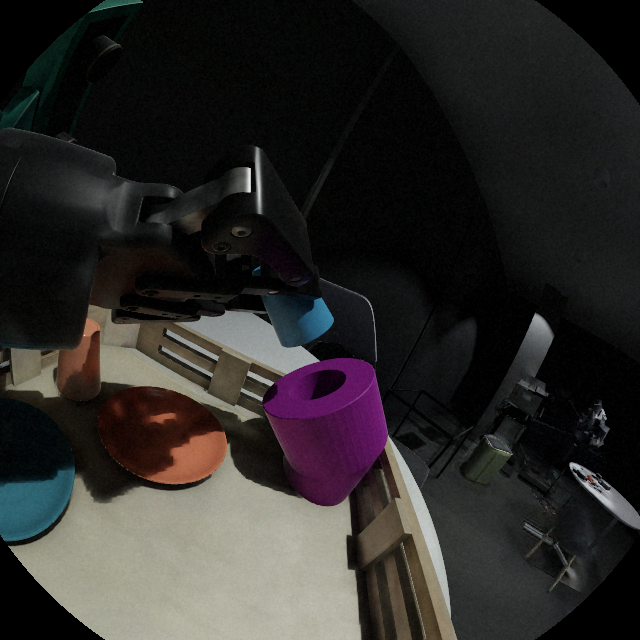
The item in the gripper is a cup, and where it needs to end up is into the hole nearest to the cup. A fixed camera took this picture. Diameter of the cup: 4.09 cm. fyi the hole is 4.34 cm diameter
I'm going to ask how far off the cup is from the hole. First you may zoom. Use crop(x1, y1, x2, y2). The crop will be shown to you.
crop(210, 270, 390, 450)
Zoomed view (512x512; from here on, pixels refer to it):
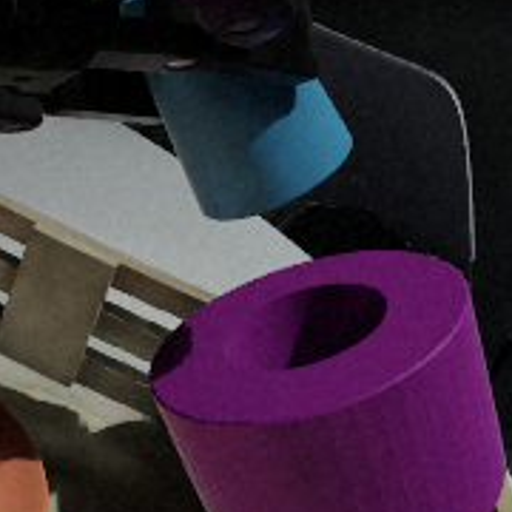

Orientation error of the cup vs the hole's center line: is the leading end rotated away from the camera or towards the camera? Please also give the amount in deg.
6° away

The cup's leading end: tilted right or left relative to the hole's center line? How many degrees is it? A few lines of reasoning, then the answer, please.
Leading end at (275, 173)
20 mm back along its center line: (240, 102)
If it were straight, that would be at (252, 95)
The difference has a component of 13.4 px left
At about 4.2 px/mm, that's 13.4 / 4.2 = 3.2 mm
Its tail end leans asin(3.2 / 20) = 9° that way, so its leading end points right
So: 9° right

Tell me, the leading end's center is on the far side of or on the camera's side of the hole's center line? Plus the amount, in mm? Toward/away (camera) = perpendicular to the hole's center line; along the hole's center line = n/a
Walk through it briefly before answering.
Leading end at (275, 173), hole at (304, 323)
Gap along the axis ≈ 39.1 mm
Pushed straight in, it lands at (319, 311)
Its miss has a component of 6.6 px away from the camera
Scale that way ≈ 1.67 px/mm
Offset = 6.6 / 1.67 = 4.0 mm
So: 4.0 mm to the far side
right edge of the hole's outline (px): (385, 297)
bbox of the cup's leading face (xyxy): [201, 129, 353, 222]
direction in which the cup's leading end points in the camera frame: [0.41, 0.85, 0.34]
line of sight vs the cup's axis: 69°
